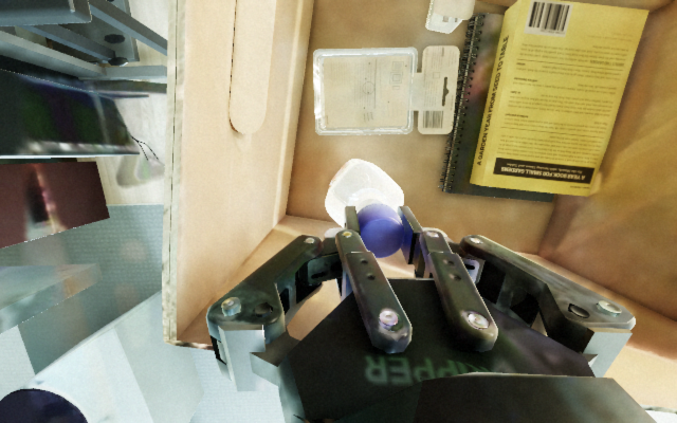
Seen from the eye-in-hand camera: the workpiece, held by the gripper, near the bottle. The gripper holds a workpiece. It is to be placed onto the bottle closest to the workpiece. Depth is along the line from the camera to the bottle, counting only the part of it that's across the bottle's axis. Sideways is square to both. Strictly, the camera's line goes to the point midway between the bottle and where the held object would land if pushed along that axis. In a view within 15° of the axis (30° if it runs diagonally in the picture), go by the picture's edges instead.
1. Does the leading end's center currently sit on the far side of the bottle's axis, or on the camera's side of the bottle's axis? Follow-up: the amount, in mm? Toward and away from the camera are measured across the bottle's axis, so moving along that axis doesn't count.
1.7 mm to the far side

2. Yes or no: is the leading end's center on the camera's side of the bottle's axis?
No

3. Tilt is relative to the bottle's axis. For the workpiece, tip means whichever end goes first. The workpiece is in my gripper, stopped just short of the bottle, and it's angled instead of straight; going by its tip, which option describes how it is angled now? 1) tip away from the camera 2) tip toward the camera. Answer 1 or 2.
2

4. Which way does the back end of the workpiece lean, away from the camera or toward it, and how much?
Away from the camera, 9 degrees.

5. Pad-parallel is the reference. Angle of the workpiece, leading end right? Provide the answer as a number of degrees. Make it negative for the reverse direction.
0
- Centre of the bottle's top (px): [371, 214]
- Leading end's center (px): [375, 222]
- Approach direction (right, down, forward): [0.00, -0.22, 0.97]
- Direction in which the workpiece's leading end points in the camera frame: [-0.01, -0.38, 0.92]
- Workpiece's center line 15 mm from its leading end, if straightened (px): [379, 229]
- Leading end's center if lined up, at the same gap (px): [374, 220]
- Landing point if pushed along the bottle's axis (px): [372, 216]
